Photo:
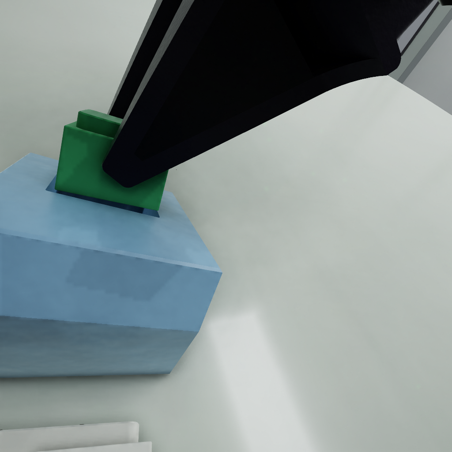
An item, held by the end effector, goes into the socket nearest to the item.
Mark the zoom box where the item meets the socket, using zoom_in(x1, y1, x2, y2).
zoom_in(0, 60, 250, 310)
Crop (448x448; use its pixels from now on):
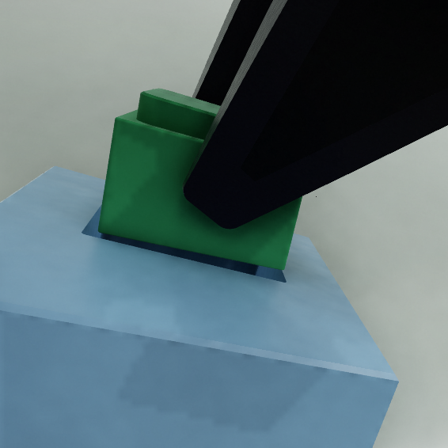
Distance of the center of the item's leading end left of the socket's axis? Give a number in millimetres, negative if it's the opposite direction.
-1.3
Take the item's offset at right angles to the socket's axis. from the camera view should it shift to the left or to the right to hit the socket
to the left
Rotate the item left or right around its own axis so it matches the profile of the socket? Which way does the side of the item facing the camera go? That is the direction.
right
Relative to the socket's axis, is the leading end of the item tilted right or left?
right
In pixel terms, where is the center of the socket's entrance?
(192, 234)
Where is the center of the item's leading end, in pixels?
(201, 230)
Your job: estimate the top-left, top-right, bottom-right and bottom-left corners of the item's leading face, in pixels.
(129, 194), (274, 228), (284, 271), (96, 232)
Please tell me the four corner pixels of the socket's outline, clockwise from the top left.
(111, 191), (267, 234), (287, 283), (80, 233)
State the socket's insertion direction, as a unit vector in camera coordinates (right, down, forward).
[-0.35, 0.90, 0.25]
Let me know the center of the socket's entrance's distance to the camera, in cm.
12.0 cm
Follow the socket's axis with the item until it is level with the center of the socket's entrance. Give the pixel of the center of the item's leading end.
(199, 237)
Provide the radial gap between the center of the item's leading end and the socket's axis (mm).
1.8
